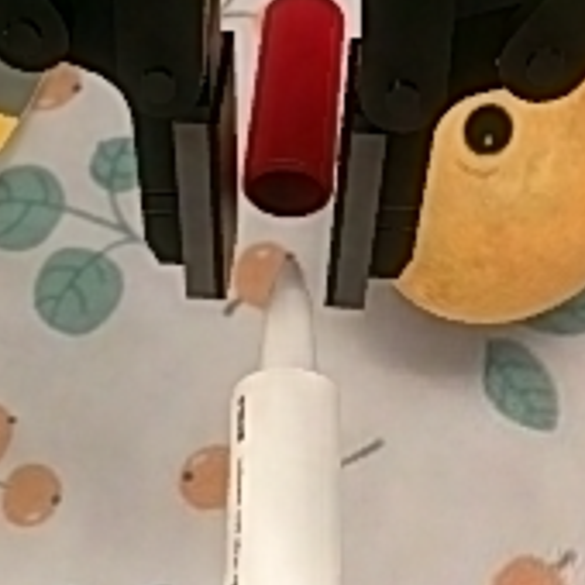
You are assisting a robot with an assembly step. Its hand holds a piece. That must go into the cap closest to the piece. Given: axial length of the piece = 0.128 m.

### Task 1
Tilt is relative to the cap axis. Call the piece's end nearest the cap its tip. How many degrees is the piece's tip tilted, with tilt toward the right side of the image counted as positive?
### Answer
-3°

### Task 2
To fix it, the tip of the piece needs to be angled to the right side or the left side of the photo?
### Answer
It needs to be angled to the right side.

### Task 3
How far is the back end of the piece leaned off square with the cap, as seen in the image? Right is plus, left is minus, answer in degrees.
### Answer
3°

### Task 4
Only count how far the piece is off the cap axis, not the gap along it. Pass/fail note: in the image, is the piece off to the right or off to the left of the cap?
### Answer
Off to the right

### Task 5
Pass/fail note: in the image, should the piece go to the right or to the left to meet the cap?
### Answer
To the left

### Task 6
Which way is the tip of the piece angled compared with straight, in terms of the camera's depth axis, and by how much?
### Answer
Away from the camera, 5°

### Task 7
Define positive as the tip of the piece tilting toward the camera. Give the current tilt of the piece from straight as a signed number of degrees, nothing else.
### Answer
-5
